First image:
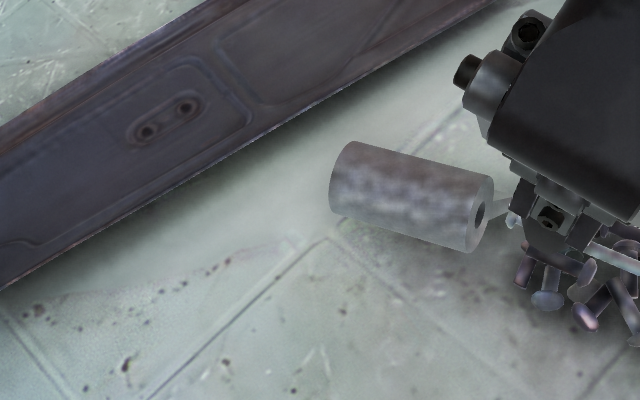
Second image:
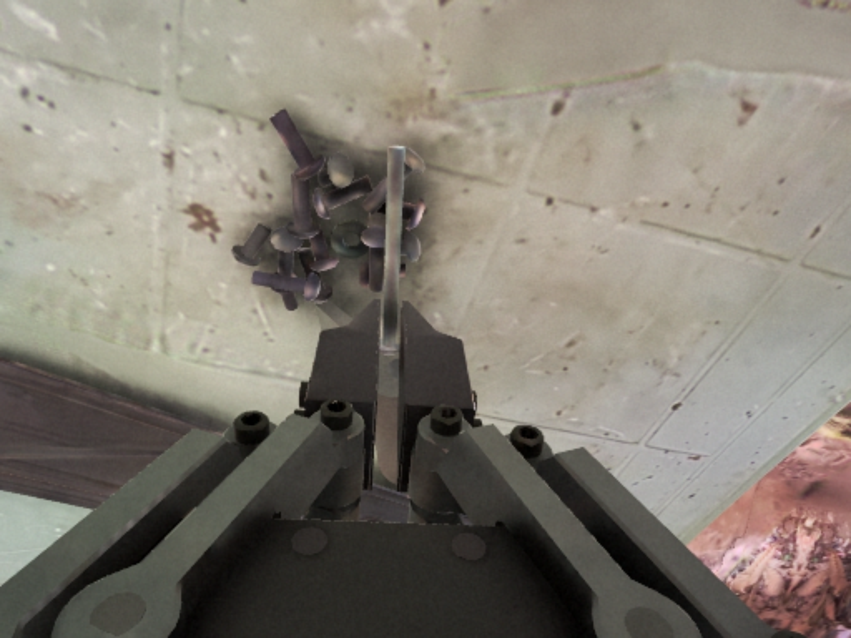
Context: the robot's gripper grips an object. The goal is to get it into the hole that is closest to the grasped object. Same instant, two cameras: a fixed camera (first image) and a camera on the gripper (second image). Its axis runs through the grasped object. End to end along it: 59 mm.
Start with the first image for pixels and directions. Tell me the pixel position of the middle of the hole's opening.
(480, 215)

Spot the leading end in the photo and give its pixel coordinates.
(508, 213)

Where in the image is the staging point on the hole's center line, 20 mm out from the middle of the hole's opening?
(550, 234)

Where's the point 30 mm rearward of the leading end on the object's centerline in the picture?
(612, 257)

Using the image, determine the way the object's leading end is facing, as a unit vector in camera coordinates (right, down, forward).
[-0.82, -0.38, 0.43]

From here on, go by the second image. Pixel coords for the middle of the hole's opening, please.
(400, 368)

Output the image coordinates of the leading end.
(388, 351)

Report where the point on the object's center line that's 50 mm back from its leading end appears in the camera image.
(394, 185)

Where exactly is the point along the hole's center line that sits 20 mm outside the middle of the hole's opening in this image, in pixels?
(393, 314)

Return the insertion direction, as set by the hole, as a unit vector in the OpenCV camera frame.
[0.06, 0.75, 0.66]

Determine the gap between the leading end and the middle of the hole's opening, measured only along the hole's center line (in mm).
7 mm

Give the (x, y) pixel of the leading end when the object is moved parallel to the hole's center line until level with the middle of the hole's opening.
(391, 369)

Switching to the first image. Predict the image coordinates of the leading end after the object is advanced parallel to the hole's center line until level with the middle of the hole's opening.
(483, 206)

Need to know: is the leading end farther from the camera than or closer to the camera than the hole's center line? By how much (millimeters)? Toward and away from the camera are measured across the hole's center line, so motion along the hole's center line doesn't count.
farther, 1 mm

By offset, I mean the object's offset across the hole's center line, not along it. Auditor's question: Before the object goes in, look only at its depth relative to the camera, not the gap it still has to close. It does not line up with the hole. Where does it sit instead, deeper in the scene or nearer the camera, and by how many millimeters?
Deeper in the scene, 1 mm

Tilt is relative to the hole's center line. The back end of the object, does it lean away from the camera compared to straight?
No

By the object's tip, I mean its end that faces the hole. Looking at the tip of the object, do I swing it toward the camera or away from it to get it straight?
Toward

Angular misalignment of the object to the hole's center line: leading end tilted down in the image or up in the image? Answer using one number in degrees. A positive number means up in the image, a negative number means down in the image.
7.5

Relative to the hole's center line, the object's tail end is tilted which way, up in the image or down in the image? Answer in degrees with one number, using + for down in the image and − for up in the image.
7.5

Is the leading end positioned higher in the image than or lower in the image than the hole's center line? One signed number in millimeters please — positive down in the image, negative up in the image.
-3

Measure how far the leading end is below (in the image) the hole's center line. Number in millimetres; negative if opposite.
-3

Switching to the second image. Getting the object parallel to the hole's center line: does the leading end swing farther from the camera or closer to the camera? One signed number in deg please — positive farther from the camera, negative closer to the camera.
1.1

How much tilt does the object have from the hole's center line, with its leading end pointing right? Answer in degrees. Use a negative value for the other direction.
-7.7
